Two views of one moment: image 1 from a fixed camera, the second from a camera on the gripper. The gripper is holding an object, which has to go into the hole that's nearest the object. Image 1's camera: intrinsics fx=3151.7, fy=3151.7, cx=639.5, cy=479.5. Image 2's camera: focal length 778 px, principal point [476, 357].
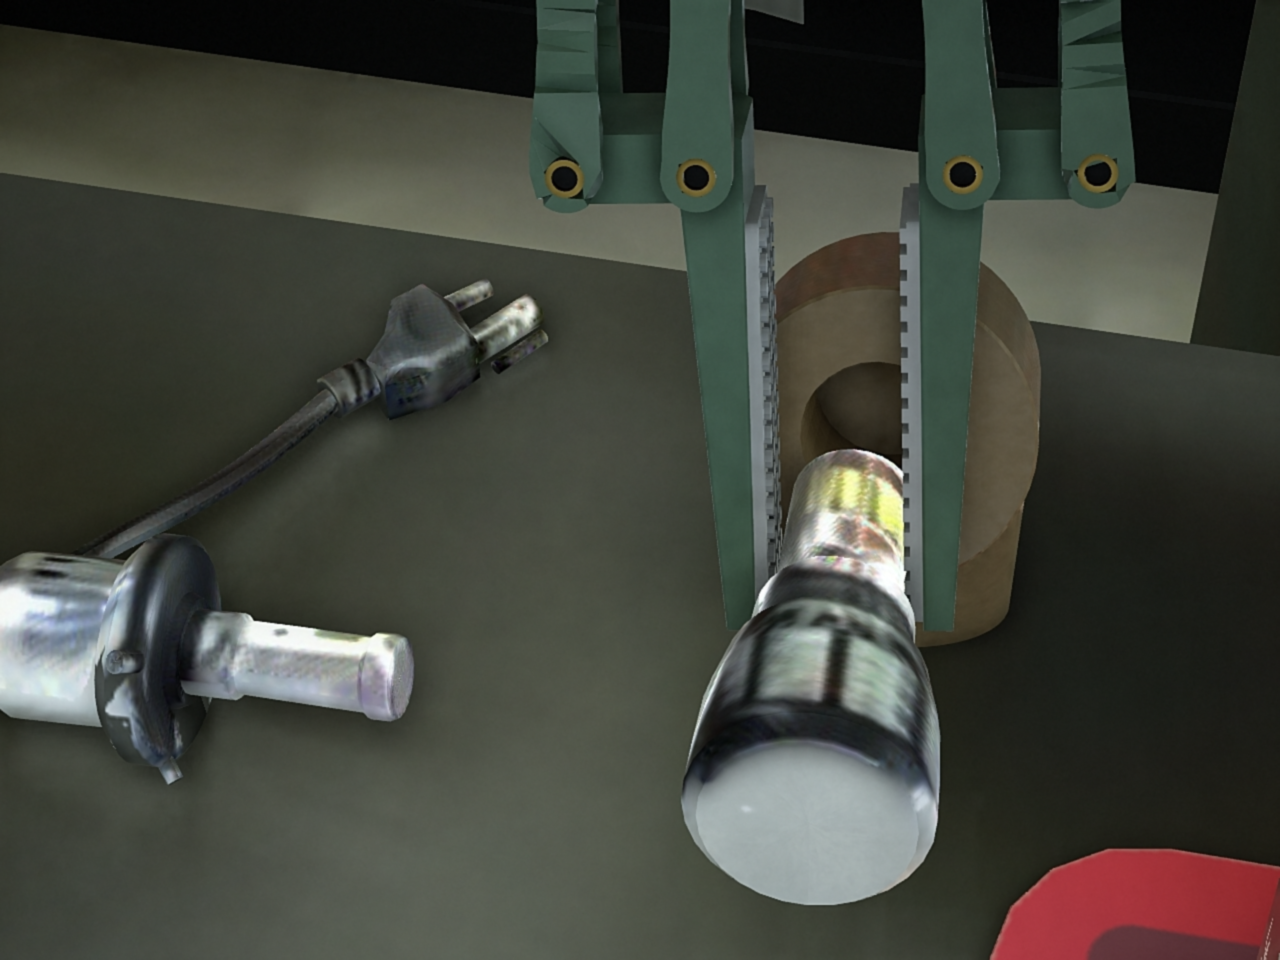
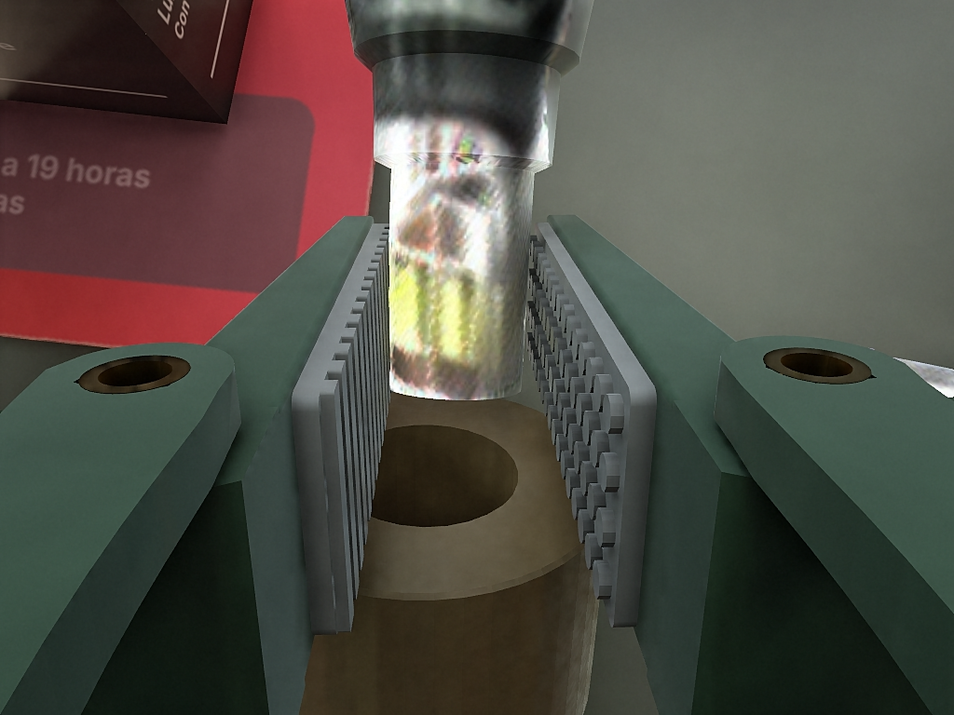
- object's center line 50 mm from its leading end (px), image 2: [466, 36]
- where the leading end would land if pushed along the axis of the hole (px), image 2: [452, 444]
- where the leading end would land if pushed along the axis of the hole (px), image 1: [857, 481]
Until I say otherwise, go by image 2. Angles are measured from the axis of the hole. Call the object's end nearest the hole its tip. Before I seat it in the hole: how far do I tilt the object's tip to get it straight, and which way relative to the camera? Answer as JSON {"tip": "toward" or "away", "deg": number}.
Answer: {"tip": "away", "deg": 16.6}
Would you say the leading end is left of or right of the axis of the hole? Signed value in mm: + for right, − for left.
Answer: +3.8
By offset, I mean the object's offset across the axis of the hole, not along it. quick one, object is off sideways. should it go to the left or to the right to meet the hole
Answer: to the left
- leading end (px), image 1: [853, 500]
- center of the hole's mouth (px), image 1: [879, 439]
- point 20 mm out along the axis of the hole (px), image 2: [426, 343]
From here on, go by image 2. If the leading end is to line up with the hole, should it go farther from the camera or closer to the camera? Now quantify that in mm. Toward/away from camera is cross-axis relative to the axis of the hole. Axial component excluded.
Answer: closer, 7.5 mm
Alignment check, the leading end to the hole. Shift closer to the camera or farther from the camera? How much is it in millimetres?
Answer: closer, 7.5 mm
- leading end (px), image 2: [453, 387]
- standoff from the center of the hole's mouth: 9.7 mm
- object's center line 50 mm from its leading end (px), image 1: [825, 690]
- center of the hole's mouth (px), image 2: [426, 470]
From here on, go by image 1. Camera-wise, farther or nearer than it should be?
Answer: Farther
